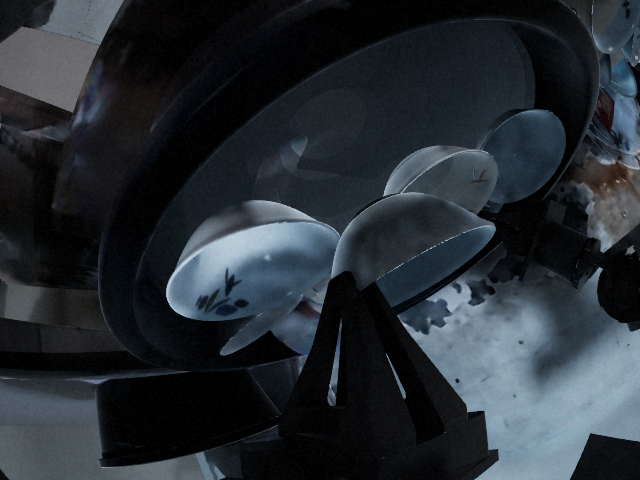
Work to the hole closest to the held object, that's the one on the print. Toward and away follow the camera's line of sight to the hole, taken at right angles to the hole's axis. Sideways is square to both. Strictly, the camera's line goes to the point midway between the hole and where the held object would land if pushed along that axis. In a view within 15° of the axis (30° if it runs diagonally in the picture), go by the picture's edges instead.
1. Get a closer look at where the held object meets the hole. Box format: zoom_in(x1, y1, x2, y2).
zoom_in(160, 10, 510, 360)
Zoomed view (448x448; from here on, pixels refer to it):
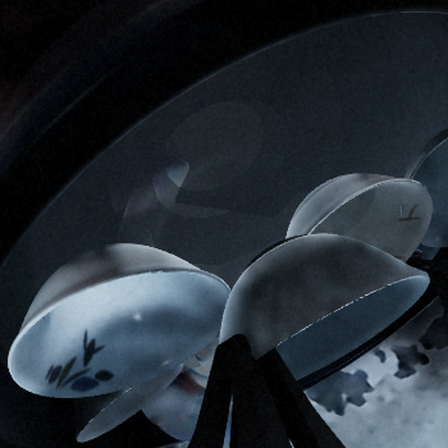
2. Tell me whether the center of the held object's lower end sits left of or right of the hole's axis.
left
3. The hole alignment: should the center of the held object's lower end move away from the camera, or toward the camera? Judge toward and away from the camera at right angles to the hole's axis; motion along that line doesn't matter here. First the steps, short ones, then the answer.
Leading end at (280, 263), hole at (225, 163)
Gap along the axis ≈ 67.5 mm
Pushed straight in, it lands at (221, 177)
Its miss has a component of 9.5 px away from the camera
Scale that way ≈ 1.15 px/mm
Offset = 9.5 / 1.15 = 8.3 mm
Answer: toward
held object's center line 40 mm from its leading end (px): (320, 333)
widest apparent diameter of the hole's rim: 148 px
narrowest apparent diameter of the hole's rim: 102 px
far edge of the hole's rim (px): (250, 200)
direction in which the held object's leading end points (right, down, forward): [-0.38, -0.82, 0.43]
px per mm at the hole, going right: 1.7
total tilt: 3 degrees
